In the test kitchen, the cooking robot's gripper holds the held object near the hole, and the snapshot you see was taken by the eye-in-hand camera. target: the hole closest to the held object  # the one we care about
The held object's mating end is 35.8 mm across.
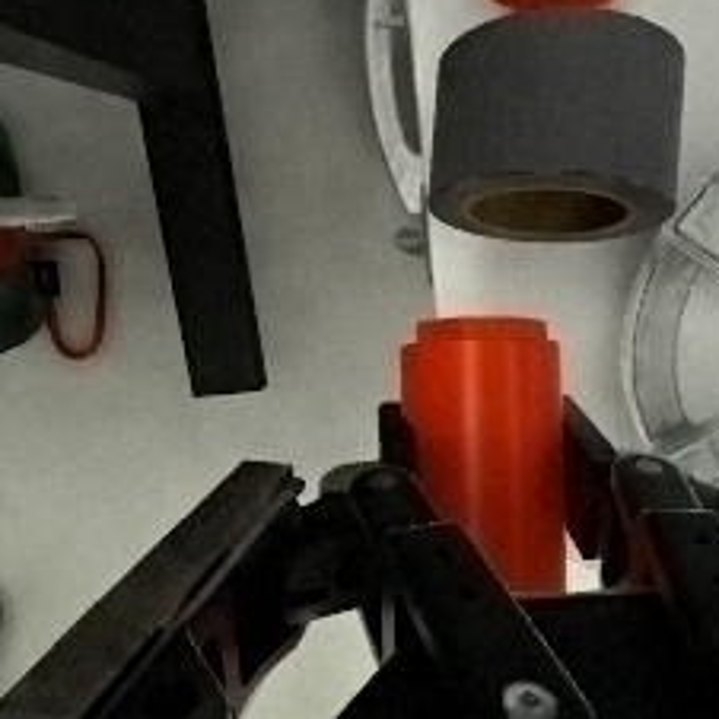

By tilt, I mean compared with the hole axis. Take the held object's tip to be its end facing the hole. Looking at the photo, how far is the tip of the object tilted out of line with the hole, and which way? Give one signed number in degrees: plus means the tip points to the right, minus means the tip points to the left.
-4°

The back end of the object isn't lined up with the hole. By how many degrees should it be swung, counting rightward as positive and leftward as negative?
-4°

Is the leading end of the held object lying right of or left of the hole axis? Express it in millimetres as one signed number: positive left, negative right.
+14

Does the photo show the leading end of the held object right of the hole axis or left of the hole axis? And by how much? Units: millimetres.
14 mm left

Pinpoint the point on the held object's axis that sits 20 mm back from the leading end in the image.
(479, 413)

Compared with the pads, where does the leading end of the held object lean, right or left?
right

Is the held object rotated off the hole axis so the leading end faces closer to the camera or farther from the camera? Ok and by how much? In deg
1° closer

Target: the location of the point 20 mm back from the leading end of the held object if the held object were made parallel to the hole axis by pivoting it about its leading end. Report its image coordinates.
(472, 413)

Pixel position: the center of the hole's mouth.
(547, 213)

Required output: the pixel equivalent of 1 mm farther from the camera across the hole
1.2

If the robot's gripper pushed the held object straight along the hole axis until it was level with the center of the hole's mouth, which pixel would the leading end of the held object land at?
(488, 193)

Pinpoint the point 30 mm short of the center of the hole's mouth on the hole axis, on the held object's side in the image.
(538, 337)

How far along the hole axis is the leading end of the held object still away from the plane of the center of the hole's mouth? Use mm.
30 mm

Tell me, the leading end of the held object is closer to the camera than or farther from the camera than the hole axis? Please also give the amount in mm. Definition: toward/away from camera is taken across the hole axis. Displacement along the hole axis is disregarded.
Hard to tell from this view: probably between 21 mm closer and 10 mm closer. A closer look or another angle would help.

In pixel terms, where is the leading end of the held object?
(479, 323)

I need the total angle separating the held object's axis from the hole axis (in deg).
5
